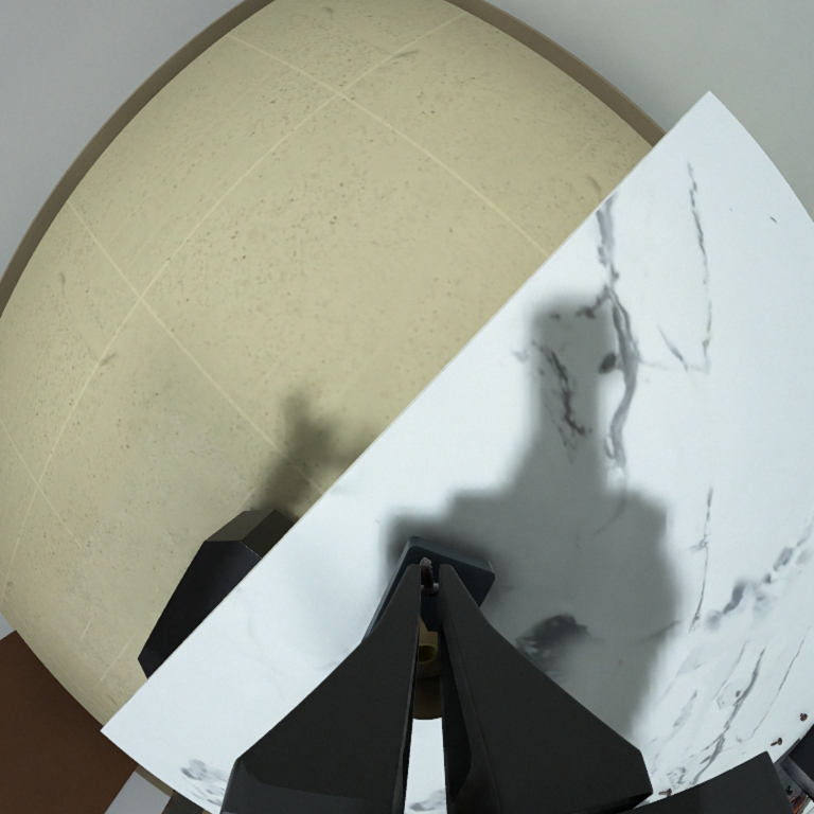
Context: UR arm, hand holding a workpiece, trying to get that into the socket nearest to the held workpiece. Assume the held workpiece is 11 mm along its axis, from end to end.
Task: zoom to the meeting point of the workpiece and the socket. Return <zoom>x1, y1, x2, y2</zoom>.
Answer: <zoom>370, 540, 530, 700</zoom>
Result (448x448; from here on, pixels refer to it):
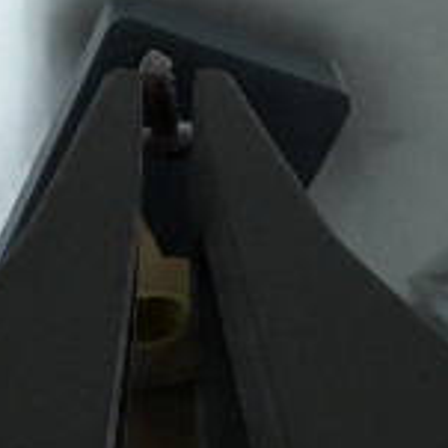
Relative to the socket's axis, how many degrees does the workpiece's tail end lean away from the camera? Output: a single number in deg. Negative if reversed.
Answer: 6
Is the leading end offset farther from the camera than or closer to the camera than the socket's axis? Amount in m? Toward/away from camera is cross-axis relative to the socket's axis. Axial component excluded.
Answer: farther, 0.0041 m
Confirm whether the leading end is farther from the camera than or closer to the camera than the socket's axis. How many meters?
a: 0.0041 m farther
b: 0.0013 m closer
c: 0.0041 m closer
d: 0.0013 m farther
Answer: a
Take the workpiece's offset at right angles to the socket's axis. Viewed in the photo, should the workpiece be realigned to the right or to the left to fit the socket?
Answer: Left
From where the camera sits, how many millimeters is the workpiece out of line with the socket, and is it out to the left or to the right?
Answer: 4.4 mm, to the right
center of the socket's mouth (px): (146,318)
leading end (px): (168,155)
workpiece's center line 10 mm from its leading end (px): (155,63)
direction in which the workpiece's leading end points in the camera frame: [0.14, 0.99, -0.04]
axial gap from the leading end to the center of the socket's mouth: 0.0173 m
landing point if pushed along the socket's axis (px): (186,289)
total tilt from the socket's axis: 6 degrees
